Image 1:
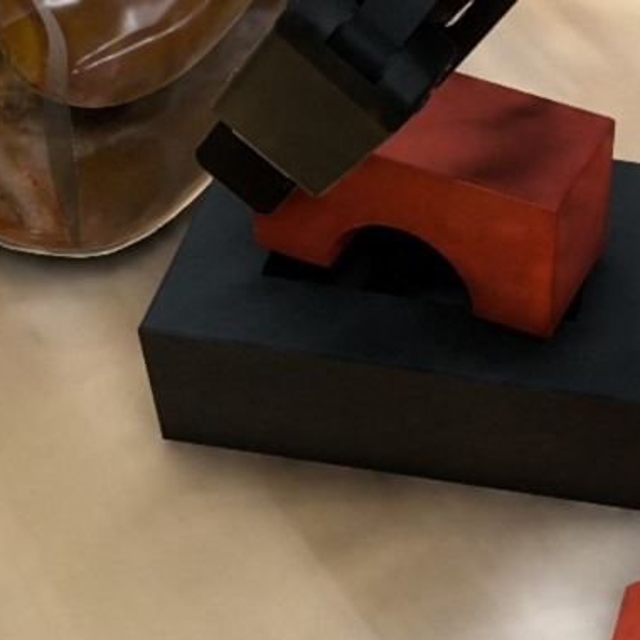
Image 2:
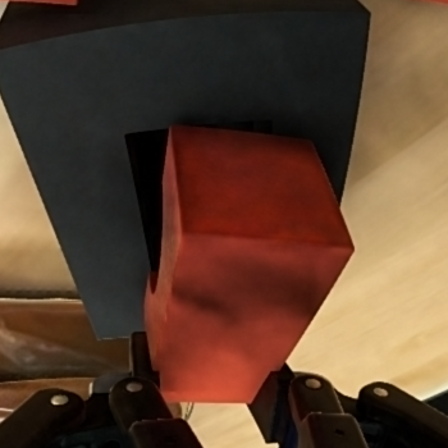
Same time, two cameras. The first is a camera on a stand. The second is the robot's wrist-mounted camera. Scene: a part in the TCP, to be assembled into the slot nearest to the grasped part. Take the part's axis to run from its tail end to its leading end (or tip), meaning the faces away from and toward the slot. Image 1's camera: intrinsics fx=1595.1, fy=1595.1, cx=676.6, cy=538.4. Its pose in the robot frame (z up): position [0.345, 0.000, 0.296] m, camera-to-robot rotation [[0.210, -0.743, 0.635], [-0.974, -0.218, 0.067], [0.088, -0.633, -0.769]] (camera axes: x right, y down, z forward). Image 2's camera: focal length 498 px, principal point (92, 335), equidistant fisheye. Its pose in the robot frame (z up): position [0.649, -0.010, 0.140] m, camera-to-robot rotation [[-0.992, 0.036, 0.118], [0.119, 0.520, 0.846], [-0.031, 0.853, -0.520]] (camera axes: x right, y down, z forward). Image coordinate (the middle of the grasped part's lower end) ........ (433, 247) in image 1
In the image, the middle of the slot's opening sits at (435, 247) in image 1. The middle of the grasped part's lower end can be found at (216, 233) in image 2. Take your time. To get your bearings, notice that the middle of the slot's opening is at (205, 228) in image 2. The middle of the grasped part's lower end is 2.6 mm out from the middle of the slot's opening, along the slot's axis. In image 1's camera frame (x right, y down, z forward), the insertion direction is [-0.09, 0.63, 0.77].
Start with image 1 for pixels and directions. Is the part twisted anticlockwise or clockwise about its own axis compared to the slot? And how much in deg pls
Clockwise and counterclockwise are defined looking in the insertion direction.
12.3 deg clockwise

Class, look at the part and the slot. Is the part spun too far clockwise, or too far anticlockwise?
clockwise

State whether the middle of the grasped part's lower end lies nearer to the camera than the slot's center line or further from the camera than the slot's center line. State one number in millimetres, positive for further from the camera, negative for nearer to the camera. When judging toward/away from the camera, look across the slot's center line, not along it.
-2.8

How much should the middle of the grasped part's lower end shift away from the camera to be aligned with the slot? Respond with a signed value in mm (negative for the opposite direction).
2.8
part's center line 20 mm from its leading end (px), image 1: (432, 179)
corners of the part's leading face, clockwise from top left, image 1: (327, 161), (605, 247), (549, 341), (255, 246)
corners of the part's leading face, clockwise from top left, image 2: (169, 122), (311, 138), (244, 308), (143, 303)
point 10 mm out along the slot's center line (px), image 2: (209, 253)
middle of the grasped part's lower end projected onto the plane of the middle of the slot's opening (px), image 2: (215, 226)
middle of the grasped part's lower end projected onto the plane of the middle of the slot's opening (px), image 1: (433, 255)
